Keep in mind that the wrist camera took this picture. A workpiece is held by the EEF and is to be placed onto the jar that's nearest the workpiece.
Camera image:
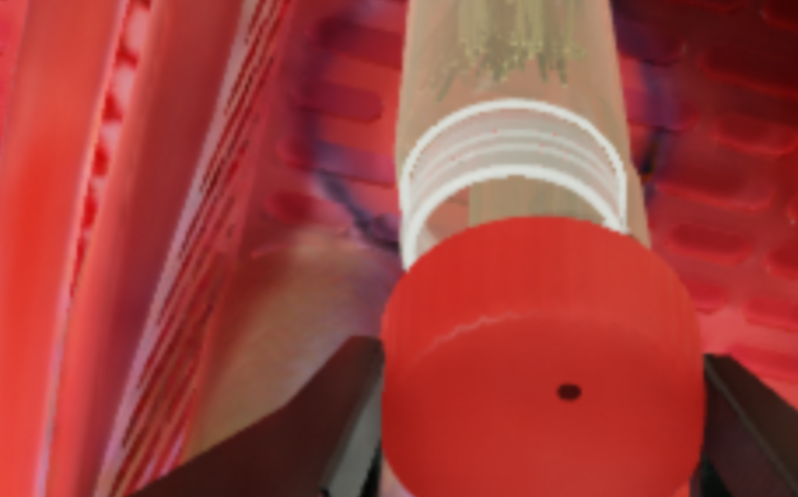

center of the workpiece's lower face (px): (539,340)
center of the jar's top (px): (514,258)
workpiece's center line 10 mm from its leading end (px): (540,395)
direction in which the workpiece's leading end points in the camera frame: [0.03, -0.48, 0.88]
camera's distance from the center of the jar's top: 23.0 cm
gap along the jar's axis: 27.5 mm
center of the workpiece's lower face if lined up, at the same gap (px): (517,390)
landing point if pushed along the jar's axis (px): (534,212)
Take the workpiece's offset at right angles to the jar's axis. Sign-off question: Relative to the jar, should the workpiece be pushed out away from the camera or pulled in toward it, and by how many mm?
Out away from the camera, 8.8 mm
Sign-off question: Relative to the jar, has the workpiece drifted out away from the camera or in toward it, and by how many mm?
In toward the camera, 8.8 mm
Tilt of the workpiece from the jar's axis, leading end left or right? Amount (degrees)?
right, 1°
